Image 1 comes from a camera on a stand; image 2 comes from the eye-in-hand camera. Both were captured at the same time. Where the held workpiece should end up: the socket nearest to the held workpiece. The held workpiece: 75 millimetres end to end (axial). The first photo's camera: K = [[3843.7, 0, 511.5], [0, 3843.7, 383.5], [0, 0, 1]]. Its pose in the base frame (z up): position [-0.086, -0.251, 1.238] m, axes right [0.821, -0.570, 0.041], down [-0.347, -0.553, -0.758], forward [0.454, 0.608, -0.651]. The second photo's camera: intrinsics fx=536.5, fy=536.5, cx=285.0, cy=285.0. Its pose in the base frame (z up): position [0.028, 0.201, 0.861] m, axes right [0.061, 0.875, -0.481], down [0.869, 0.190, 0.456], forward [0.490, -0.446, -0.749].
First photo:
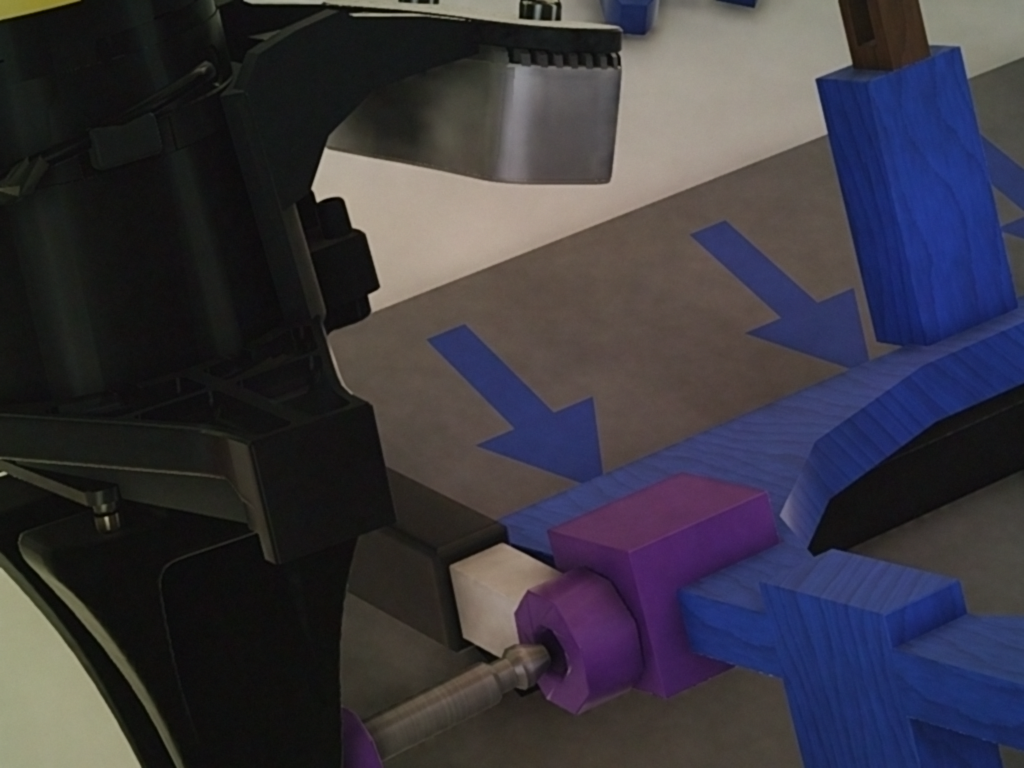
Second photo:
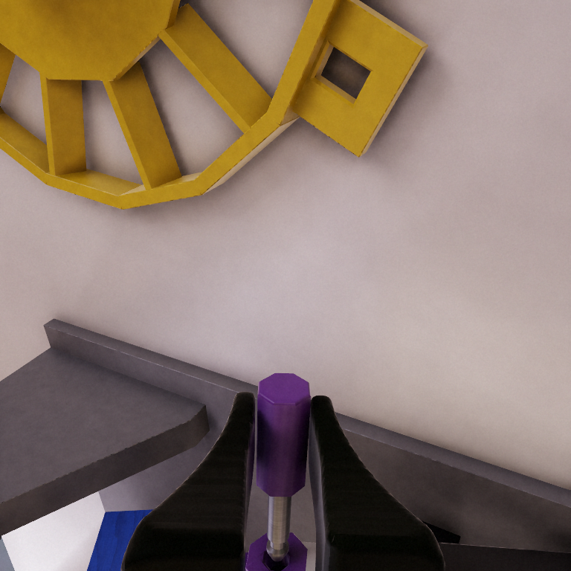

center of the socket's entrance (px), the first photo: [551, 652]
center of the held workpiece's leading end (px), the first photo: [545, 653]
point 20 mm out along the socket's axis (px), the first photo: [457, 697]
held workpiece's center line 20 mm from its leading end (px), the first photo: [448, 702]
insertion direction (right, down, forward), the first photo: [0.82, -0.36, 0.45]
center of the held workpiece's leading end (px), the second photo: [277, 557]
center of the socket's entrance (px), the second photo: [277, 558]
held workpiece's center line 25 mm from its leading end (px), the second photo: [279, 507]
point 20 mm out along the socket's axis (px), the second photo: [273, 521]
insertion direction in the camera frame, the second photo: [0.06, 0.88, 0.47]
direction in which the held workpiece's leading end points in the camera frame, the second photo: [-0.04, 0.90, 0.43]
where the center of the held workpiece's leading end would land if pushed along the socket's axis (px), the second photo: [277, 558]
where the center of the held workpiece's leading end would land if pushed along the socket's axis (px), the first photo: [550, 651]
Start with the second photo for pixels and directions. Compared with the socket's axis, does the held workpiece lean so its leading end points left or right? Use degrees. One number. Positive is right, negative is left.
-6
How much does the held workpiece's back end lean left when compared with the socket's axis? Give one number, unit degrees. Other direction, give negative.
-6
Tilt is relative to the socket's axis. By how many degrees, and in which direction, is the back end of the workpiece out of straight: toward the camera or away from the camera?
2°, away from the camera
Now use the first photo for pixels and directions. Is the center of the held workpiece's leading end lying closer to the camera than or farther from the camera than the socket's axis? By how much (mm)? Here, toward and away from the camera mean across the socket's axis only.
0.0 mm
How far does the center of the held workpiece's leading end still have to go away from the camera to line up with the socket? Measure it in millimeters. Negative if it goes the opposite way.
0.0
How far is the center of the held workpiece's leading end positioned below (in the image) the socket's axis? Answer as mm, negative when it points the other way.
-0.2
